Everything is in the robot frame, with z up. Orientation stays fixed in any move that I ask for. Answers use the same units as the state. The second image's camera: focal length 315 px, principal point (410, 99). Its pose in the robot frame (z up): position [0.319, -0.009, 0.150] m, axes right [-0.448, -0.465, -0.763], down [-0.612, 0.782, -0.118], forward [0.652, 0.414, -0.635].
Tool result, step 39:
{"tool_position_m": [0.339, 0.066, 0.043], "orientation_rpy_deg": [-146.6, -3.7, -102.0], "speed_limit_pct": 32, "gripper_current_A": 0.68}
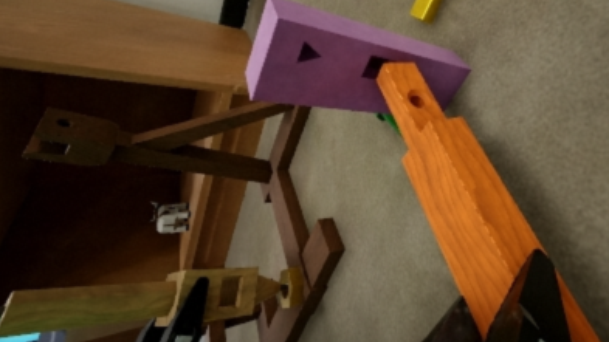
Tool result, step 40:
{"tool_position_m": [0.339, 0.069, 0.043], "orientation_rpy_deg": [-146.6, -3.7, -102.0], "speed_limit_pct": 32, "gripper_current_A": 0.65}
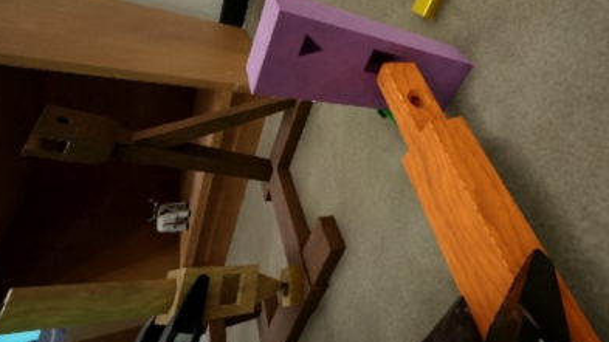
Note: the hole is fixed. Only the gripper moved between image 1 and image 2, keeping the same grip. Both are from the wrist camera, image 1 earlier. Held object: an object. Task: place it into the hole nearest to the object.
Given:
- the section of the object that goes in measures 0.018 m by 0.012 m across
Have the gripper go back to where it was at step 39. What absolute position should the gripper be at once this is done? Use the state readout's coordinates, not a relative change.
[0.339, 0.066, 0.043]
